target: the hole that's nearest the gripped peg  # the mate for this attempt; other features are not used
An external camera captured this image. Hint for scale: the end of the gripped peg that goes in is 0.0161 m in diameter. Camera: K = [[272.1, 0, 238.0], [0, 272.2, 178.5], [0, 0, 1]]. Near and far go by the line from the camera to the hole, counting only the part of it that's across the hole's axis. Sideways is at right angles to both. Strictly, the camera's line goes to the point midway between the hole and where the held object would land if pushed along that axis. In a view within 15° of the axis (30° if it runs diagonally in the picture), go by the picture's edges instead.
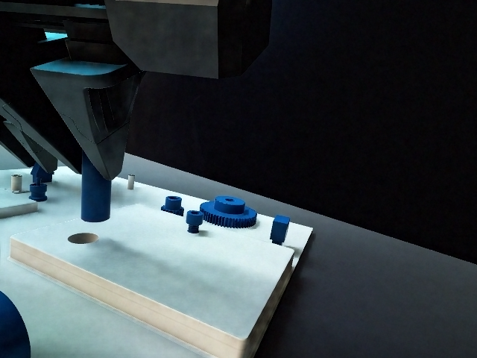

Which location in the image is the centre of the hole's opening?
[83, 237]
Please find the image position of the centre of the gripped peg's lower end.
[95, 217]
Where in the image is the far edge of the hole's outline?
[84, 232]
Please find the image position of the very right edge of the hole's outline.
[98, 237]
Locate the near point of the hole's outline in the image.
[83, 243]
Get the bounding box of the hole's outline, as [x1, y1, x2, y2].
[67, 232, 98, 243]
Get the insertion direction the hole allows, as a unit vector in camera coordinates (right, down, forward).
[-0.15, 0.97, 0.16]
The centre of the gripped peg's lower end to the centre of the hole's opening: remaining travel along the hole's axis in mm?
13.8 mm
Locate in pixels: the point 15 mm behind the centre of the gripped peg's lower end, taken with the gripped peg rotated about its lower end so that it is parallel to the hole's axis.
[97, 194]
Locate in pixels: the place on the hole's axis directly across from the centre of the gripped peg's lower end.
[84, 216]
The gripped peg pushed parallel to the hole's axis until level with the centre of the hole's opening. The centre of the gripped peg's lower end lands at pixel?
[94, 238]
